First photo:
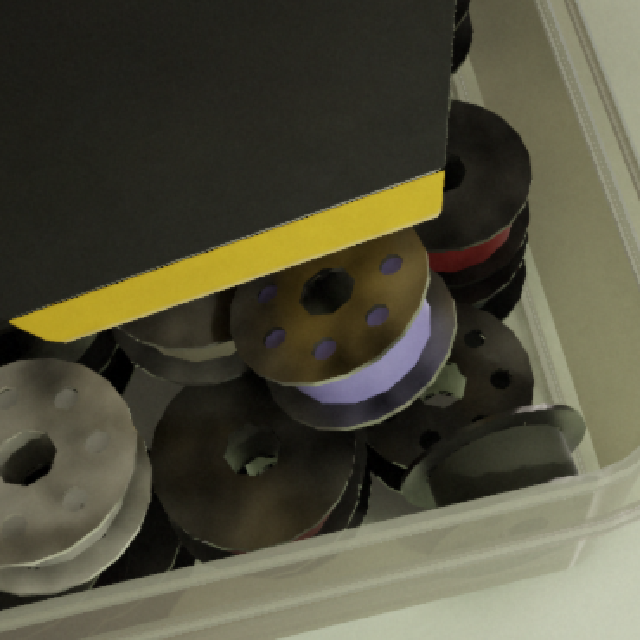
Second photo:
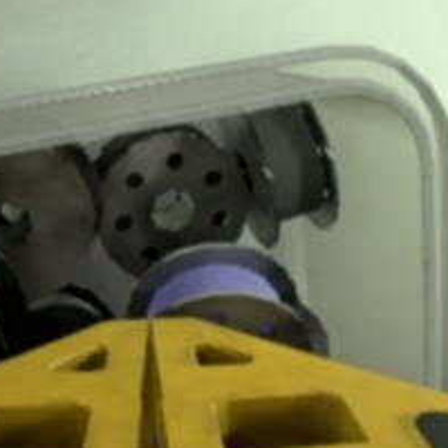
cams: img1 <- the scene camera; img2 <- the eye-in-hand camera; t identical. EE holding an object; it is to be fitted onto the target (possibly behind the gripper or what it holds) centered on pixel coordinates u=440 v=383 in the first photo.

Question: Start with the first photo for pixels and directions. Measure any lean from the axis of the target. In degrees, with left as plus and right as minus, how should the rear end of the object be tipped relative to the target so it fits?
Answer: -17°

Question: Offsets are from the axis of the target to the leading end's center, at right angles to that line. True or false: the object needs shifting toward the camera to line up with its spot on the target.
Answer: False

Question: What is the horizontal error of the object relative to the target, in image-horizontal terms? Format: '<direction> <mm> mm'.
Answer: left 8 mm

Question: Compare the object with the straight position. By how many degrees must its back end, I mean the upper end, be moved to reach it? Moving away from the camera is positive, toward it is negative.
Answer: -9°

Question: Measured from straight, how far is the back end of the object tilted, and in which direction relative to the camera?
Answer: 9°, away from the camera
